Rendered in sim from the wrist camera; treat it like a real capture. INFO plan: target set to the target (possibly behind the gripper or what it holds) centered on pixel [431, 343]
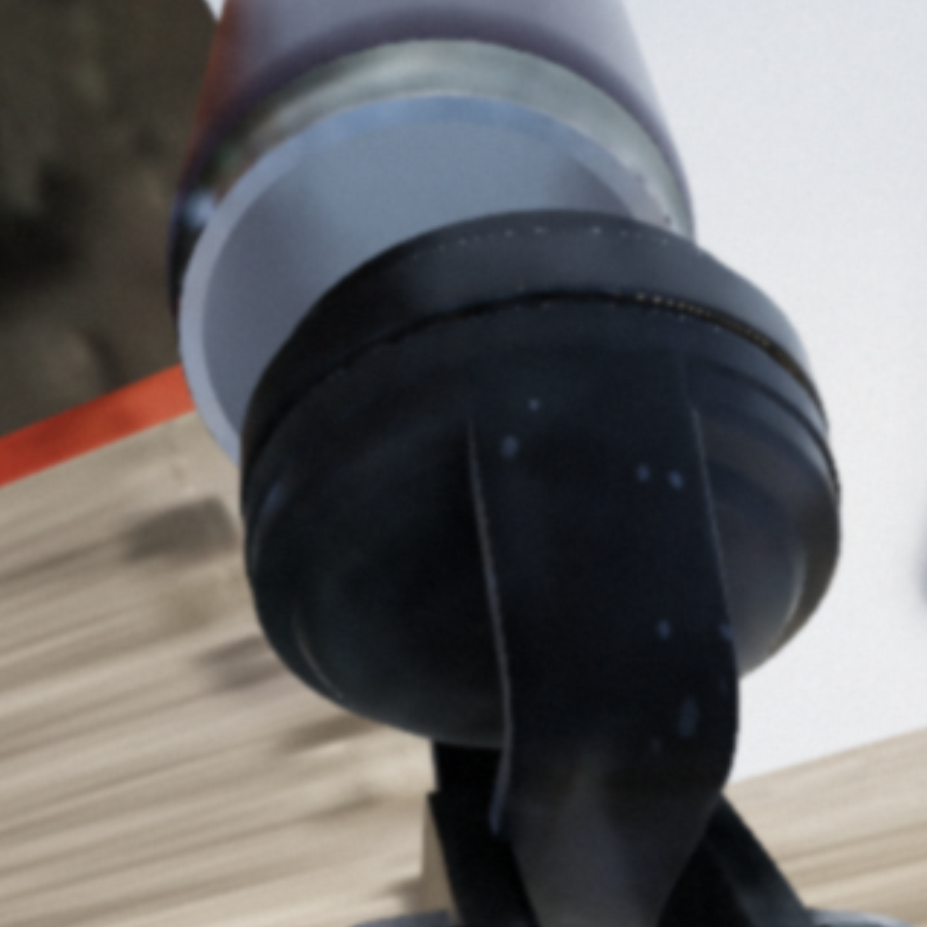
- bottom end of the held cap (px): (516,407)
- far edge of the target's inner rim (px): (449,525)
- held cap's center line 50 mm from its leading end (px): (558,711)
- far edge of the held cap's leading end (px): (522,556)
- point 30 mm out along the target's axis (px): (436,456)
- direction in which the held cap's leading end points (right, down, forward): [-0.01, -0.80, 0.59]
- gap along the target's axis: 20.6 mm
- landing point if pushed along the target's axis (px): (507,332)
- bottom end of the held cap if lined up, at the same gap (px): (434,418)
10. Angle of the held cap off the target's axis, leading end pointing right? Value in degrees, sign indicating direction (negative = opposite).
-1
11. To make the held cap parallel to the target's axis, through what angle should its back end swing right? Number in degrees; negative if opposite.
-1
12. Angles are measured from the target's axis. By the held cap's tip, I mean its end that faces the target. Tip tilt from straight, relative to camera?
14° toward the camera.
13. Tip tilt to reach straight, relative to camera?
14° away from the camera.
